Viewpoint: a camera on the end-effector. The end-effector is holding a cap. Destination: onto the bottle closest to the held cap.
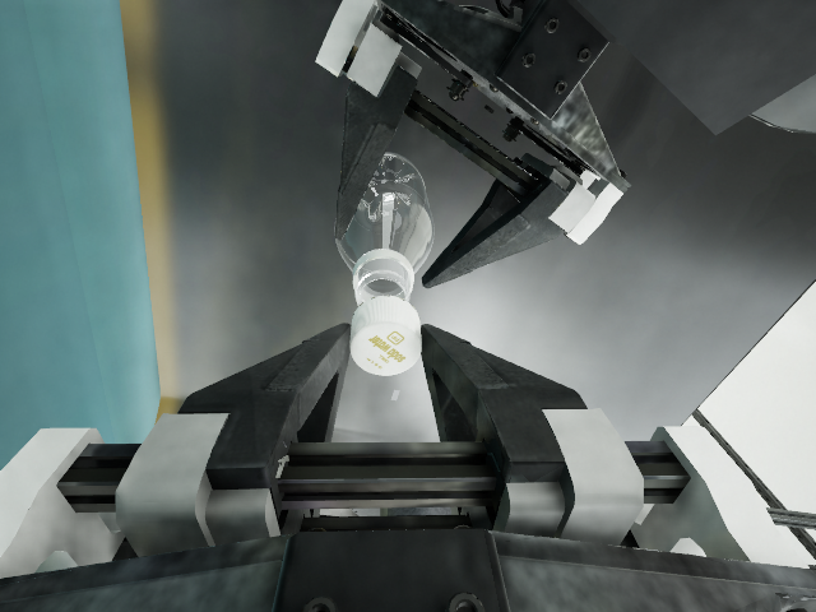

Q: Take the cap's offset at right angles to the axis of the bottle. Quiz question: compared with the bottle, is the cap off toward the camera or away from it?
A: Away from it

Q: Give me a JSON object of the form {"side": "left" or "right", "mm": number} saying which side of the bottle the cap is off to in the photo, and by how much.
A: {"side": "right", "mm": 2}

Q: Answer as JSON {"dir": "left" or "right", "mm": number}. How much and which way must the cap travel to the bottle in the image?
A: {"dir": "left", "mm": 2}
